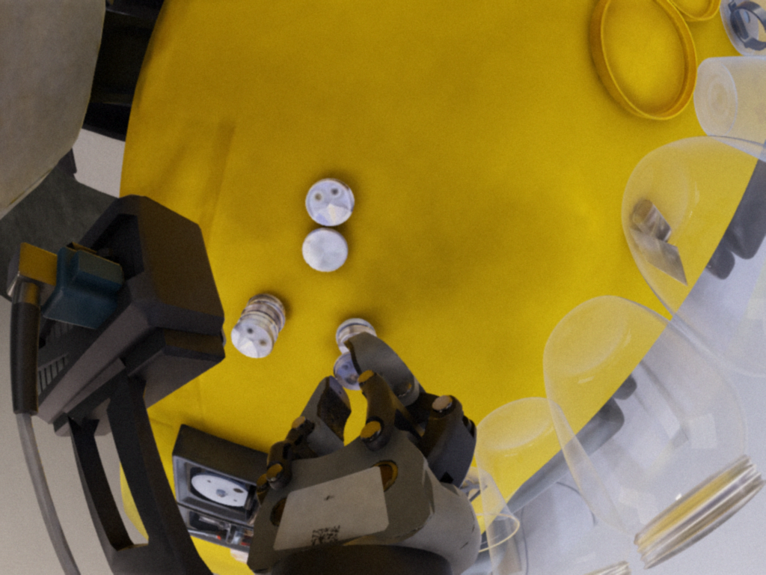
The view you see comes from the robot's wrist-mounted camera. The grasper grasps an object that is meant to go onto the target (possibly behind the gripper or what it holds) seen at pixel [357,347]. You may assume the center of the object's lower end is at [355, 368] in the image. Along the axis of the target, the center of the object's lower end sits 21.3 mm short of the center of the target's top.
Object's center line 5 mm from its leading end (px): [356, 373]
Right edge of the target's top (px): [376, 348]
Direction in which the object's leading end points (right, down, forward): [-0.10, -0.41, 0.91]
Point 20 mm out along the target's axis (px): [356, 368]
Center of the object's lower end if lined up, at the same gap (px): [356, 370]
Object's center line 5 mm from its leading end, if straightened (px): [355, 373]
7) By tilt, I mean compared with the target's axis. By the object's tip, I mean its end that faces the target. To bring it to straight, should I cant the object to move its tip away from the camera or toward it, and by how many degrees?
Tip toward the camera, 5°
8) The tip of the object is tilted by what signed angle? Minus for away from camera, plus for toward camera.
-5°
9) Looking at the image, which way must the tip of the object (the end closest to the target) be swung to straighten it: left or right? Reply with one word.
right
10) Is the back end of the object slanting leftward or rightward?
It slants rightward.
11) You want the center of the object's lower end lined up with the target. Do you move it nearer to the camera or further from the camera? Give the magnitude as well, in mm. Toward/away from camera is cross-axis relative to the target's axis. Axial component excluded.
Further, 1.6 mm
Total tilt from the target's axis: 6 degrees
